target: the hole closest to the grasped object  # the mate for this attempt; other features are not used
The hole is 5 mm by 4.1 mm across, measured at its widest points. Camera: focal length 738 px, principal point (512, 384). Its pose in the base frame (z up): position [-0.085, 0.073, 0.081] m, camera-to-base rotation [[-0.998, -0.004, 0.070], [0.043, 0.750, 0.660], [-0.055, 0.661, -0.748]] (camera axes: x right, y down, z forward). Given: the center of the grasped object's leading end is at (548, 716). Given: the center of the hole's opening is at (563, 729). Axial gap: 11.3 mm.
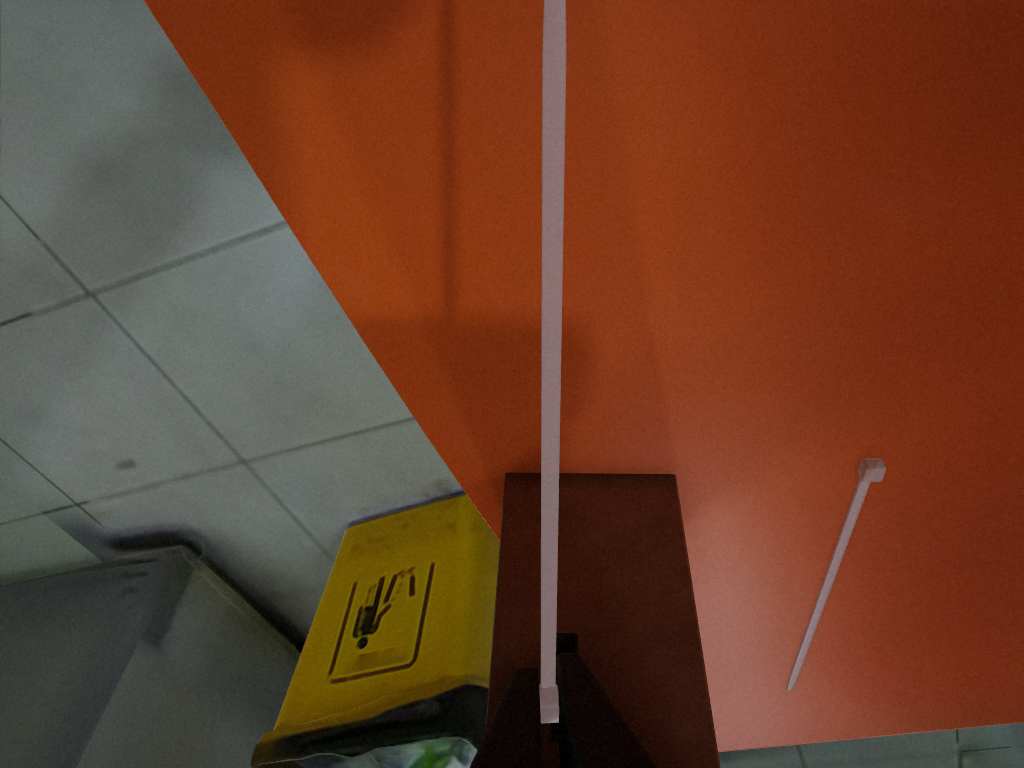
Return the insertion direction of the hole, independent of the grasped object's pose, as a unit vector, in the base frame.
[0.00, 1.00, 0.00]
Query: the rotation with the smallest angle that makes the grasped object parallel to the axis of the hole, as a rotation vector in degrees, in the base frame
[-12, 0, 1]
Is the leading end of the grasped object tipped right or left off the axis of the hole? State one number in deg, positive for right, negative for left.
-1
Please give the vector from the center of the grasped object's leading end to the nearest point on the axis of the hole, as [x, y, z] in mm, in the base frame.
[-2.2, 0.0, -3.1]
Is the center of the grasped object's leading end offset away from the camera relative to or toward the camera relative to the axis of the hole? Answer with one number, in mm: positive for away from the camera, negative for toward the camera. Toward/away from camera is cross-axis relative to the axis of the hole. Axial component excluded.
-3
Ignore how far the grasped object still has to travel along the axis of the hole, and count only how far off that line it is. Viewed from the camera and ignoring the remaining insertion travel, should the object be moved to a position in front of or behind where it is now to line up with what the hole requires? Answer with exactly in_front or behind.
behind
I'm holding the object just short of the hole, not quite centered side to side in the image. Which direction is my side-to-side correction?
Rightward.
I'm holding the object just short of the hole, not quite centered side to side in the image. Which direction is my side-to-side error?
Leftward.
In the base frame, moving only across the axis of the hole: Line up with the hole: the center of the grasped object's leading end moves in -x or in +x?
-x
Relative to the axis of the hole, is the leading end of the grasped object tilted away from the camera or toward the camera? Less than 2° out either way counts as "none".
Toward
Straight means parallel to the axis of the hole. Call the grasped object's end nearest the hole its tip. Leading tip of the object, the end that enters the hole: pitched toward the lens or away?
Toward the lens
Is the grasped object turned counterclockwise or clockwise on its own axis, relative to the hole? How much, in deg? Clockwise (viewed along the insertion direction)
Counterclockwise, 5°
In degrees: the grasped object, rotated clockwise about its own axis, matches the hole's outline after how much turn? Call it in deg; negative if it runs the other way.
5
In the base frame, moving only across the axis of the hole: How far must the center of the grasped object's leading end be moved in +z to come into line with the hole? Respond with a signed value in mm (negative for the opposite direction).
-3
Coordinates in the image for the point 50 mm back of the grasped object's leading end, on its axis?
(551, 426)
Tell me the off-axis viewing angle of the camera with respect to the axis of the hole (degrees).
24°
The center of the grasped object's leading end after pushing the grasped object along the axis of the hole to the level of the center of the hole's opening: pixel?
(549, 749)
